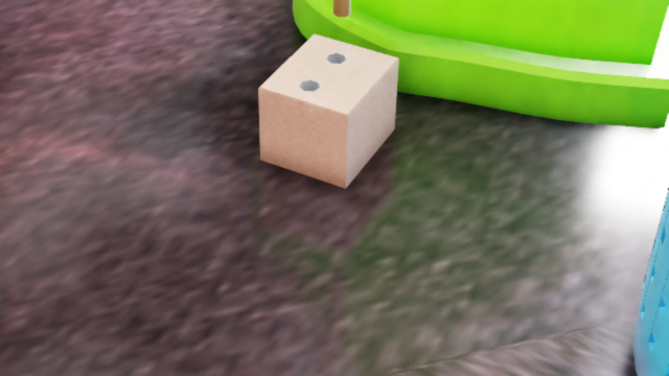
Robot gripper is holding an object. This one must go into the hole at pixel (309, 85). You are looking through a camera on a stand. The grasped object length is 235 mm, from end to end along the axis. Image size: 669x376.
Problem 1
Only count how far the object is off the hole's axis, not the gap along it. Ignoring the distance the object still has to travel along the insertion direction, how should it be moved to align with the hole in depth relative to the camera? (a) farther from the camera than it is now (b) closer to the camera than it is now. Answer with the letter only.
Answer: b

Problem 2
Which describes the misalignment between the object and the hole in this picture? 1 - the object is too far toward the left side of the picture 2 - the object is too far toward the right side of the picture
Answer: 2

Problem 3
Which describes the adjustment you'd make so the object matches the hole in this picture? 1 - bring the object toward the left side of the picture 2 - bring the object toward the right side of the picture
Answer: 1
